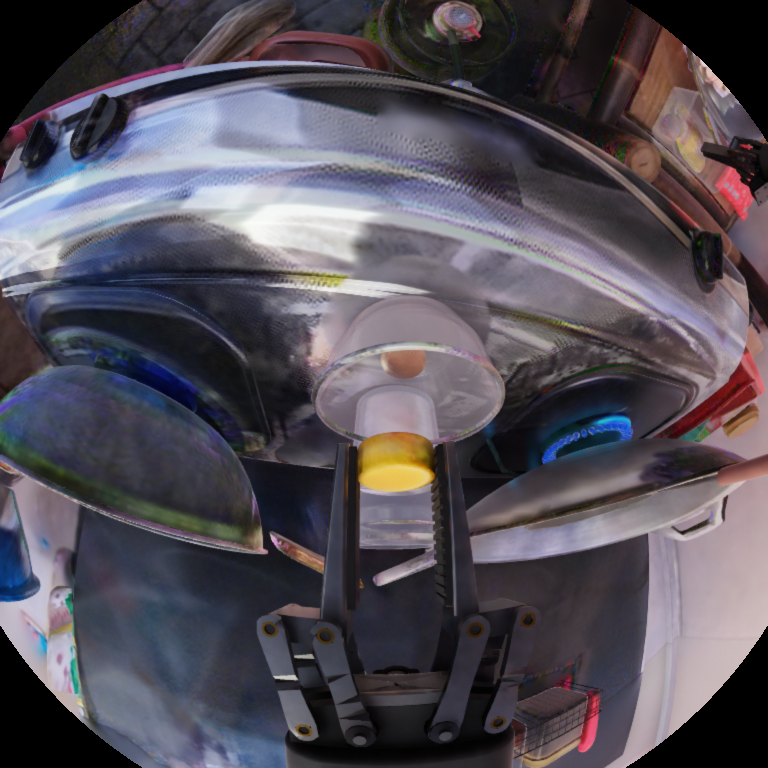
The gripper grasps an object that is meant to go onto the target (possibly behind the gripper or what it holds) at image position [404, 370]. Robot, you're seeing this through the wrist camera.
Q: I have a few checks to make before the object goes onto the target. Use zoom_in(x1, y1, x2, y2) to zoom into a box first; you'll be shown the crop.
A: zoom_in(310, 270, 550, 510)
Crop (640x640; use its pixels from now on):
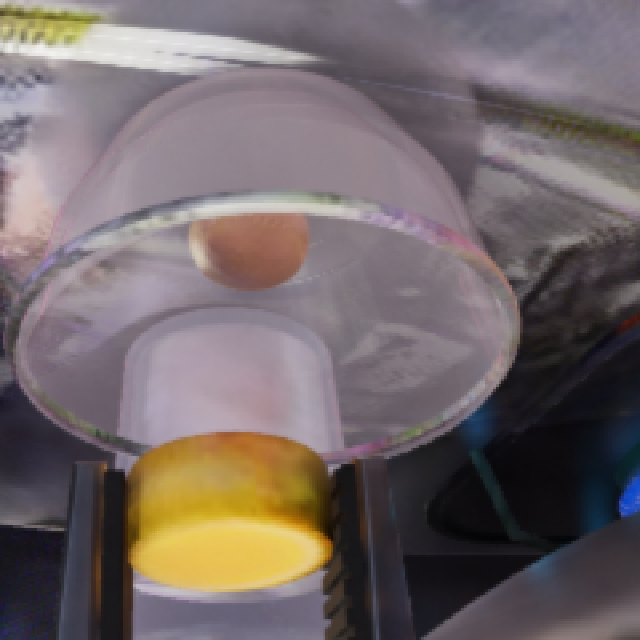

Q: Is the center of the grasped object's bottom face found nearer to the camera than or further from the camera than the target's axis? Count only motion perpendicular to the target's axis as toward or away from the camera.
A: Nearer

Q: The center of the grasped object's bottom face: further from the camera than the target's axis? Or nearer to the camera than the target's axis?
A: Nearer

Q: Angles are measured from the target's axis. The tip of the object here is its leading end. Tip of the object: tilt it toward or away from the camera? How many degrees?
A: Toward, 5°

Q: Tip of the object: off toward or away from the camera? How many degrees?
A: Away, 5°

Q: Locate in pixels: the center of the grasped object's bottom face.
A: [227, 477]

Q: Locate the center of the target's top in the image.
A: [251, 268]

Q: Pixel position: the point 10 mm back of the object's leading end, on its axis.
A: [228, 535]

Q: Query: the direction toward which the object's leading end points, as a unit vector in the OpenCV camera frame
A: [0.01, -0.77, 0.63]

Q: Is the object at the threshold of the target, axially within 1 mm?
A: No

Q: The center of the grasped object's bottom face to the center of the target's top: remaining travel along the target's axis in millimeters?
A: 46 mm

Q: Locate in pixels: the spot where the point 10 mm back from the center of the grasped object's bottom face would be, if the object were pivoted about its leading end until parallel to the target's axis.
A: [228, 537]

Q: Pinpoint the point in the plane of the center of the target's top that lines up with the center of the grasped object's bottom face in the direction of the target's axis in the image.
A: [226, 246]
